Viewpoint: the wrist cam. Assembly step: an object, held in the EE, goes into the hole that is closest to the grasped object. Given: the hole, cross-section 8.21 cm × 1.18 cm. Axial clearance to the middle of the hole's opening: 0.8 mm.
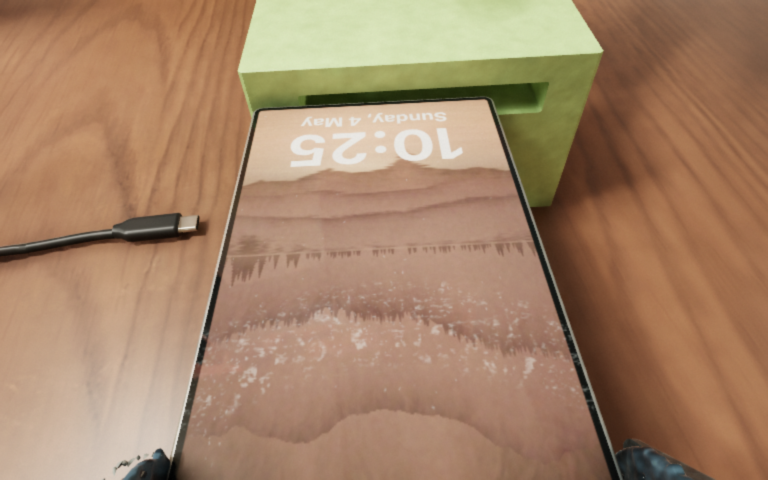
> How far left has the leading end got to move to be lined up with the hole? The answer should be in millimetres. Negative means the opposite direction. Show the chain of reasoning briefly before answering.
Leading end at (375, 111), hole at (423, 104)
Gap along the axis ≈ 0.8 mm
Pushed straight in, it lands at (375, 109)
Its miss has a component of 48.0 px left
Scale that way ≈ 2.99 px/mm
Offset = 48.0 / 2.99 = 16.1 mm
Final answer: -16.1
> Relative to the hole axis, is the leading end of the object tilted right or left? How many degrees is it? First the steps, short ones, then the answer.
Leading end at (375, 111)
50 mm back along its center line: (378, 218)
If it were straight, that would be at (381, 223)
The difference has a component of 2.6 px left
At about 3.72 px/mm, that's 2.6 / 3.72 = 0.7 mm
Its back end leans asin(0.7 / 50) = 1° that way, so its leading end points right
Final answer: 1° right
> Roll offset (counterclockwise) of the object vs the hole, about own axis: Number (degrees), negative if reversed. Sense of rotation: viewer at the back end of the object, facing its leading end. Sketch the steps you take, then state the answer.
Across its leading end, its midline runs from (262, 116) to (489, 106)
Matched to the hole, that would run from (262, 116) to (489, 105)
So it's rolled about 0°
Final answer: 0
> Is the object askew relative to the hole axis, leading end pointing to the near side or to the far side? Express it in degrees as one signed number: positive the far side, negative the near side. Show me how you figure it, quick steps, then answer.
Leading end at (375, 111)
50 mm back along its center line: (378, 218)
If it were straight, that would be at (381, 223)
The difference has a component of 4.6 px to the near side
At about 2.49 px/mm, that's 4.6 / 2.49 = 1.8 mm
Its back end leans asin(1.8 / 50) = 2° that way, so its leading end points to the far side
Final answer: 2
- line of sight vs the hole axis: 36°
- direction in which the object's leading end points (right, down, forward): [-0.03, -0.75, 0.66]
